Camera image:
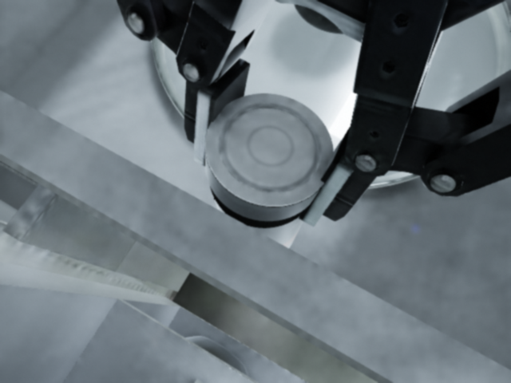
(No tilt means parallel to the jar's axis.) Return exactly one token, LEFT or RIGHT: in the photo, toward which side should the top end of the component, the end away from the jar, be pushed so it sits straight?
LEFT
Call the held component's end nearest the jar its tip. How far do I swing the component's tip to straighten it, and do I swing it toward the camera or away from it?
7°, away from the camera
